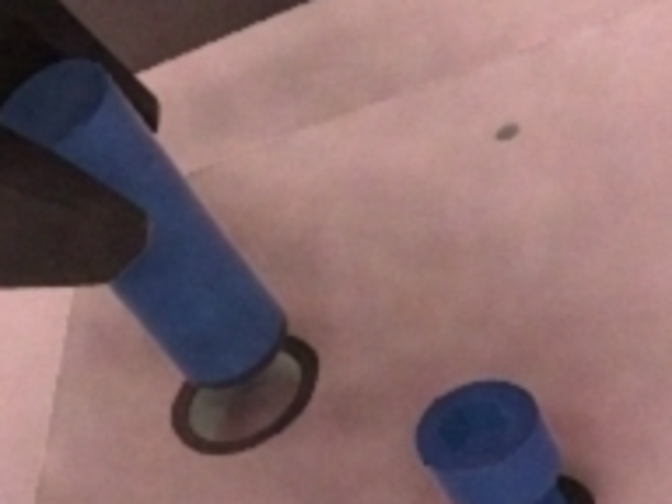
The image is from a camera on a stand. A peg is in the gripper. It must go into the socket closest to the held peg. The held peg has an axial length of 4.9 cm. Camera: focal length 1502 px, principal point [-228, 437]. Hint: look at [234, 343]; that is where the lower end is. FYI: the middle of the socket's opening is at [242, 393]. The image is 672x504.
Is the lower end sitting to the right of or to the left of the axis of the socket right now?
right

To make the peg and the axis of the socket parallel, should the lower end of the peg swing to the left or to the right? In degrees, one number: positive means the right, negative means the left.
-2

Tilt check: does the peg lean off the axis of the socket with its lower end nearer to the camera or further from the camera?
further

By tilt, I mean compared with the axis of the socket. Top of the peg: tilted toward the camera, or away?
Toward
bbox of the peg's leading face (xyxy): [180, 296, 289, 392]
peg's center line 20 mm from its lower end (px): [164, 255]
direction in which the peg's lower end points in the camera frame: [0.63, 0.54, 0.56]
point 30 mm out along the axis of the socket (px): [139, 253]
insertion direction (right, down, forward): [0.61, 0.60, 0.52]
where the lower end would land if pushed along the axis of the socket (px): [263, 384]
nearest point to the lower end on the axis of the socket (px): [212, 353]
